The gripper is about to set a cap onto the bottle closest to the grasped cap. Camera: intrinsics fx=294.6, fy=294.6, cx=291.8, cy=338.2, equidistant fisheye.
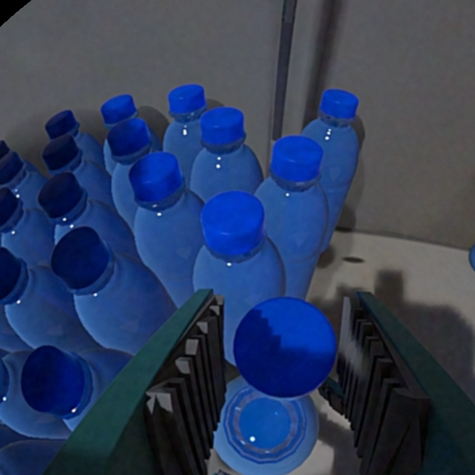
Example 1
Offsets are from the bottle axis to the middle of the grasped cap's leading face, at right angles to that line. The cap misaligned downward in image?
No
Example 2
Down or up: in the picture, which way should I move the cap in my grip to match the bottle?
down
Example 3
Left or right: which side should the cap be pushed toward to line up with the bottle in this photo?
left
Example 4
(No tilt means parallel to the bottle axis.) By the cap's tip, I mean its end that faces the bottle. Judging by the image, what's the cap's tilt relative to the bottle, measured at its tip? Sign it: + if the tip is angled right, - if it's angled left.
4°
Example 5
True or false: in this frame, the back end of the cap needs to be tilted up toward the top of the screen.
True
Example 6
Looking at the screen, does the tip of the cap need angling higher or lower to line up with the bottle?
Lower
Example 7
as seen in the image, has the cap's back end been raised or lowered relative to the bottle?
it's been lowered.
